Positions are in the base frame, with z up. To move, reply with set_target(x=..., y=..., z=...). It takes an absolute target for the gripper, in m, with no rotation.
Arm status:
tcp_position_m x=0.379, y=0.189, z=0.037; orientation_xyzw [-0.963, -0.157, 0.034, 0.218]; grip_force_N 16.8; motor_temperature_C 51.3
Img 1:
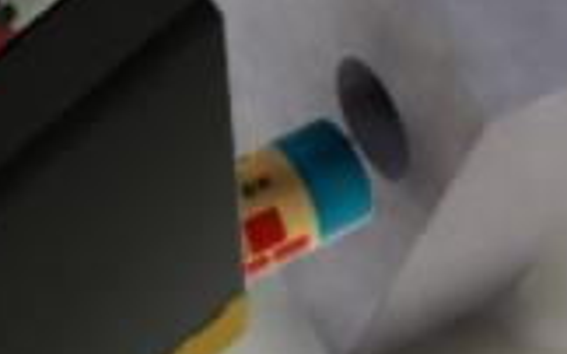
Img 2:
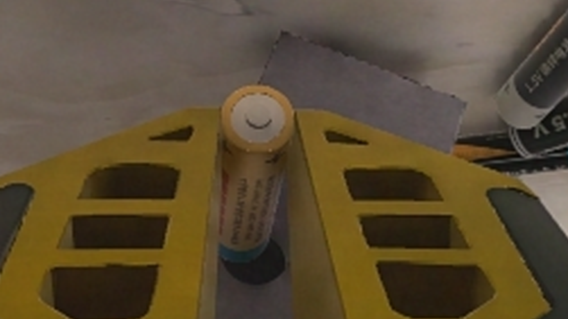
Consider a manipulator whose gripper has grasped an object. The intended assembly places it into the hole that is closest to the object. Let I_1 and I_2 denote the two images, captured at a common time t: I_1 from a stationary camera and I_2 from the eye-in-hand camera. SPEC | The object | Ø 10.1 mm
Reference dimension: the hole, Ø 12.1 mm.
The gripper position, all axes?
x=0.379, y=0.189, z=0.037
